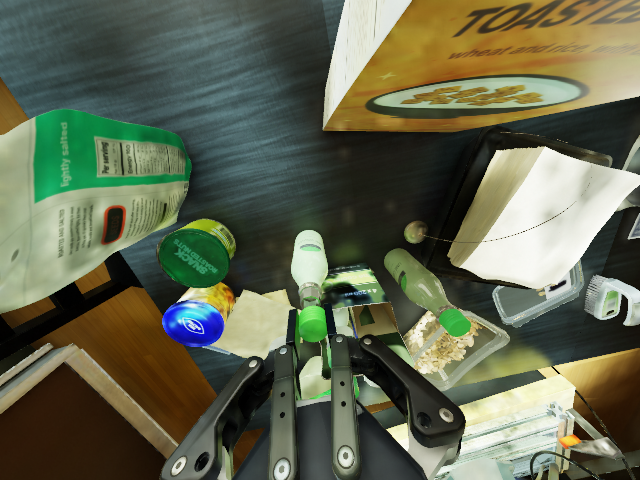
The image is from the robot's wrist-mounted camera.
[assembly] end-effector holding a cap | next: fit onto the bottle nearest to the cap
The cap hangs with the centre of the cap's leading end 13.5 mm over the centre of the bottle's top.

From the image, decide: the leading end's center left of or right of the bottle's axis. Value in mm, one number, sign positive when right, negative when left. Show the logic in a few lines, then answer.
Leading end at x=313, y=316, bottle at x=310, y=304
Gap along the axis ≈ 13.5 mm
Pushed straight on, it lands at x=312, y=306
Its miss has a component of 2.2 px right
Scale that way ≈ 1.02 px/mm
Offset = 2.2 / 1.02 = 2.2 mm
Answer: 2.2
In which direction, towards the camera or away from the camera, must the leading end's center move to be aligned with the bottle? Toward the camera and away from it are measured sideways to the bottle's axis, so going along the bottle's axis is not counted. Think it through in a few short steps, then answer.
Leading end at x=313, y=316, bottle at x=310, y=304
Gap along the axis ≈ 13.5 mm
Pushed straight on, it lands at x=312, y=306
Its miss has a component of 1.8 px away from the camera
Scale that way ≈ 0.83 px/mm
Offset = 1.8 / 0.83 = 2.2 mm
Answer: towards
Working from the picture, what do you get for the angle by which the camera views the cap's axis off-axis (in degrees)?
41°
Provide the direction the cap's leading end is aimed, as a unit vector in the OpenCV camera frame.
[-0.06, -0.34, 0.94]
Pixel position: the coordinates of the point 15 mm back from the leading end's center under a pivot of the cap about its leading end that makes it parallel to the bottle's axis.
x=313, y=328
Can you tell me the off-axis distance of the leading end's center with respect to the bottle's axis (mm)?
3.1 mm
